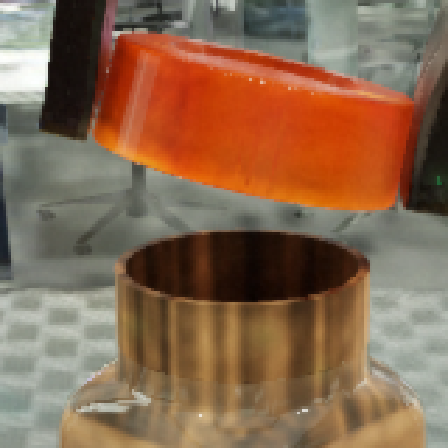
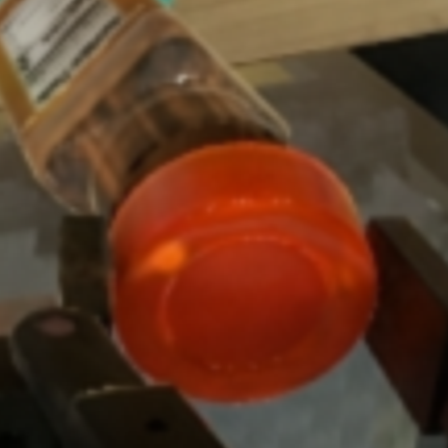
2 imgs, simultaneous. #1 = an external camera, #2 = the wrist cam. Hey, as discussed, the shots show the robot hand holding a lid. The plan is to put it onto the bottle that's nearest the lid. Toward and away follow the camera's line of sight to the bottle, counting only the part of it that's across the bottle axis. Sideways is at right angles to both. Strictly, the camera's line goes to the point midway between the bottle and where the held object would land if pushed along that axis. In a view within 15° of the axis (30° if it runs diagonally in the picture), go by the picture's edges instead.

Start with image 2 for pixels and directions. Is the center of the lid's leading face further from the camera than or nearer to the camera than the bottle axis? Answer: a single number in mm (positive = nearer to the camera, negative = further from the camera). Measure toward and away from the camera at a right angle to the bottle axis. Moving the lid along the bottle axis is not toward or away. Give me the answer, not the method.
-0.3
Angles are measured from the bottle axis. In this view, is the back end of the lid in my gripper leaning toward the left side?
Yes
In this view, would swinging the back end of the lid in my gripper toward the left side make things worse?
Yes
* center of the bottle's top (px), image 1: (244, 263)
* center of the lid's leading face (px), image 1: (244, 168)
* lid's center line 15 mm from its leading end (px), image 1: (267, 67)
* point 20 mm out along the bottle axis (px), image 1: (243, 130)
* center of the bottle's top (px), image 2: (206, 210)
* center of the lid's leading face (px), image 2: (234, 252)
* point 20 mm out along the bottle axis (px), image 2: (248, 267)
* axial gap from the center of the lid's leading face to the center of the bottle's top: 14.3 mm
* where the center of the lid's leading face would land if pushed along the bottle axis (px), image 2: (205, 212)
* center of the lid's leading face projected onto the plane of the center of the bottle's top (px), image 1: (245, 262)
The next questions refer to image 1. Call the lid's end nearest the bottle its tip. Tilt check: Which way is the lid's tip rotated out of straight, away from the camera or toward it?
The tip is rotated 5° toward the camera.
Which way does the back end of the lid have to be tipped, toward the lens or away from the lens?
Toward the lens
